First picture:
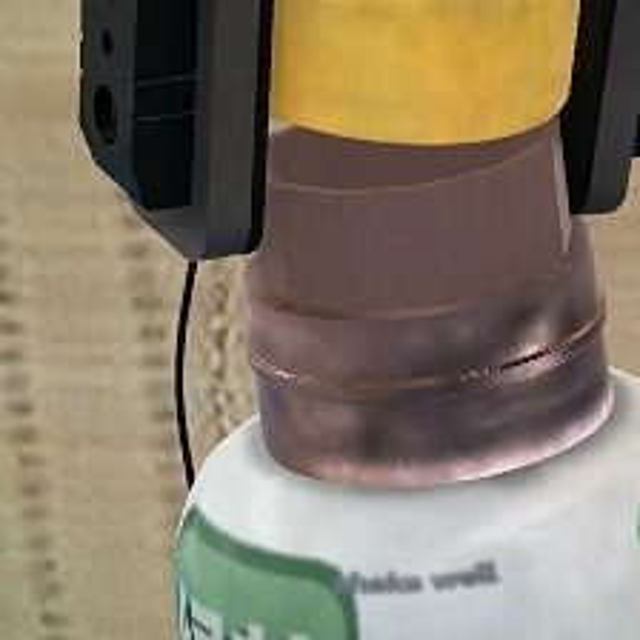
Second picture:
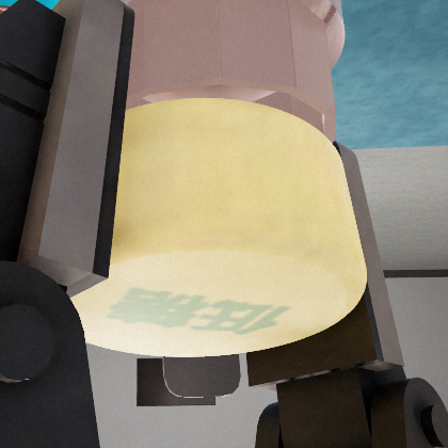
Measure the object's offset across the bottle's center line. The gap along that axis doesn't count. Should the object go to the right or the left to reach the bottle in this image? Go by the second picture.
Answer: The right
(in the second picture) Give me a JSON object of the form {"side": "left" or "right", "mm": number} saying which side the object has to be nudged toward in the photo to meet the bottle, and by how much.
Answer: {"side": "right", "mm": 2.5}
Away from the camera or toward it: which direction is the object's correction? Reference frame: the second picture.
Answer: Toward the camera.
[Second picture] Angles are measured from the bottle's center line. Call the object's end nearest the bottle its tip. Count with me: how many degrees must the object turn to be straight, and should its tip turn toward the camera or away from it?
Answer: 14 degrees, toward the camera.
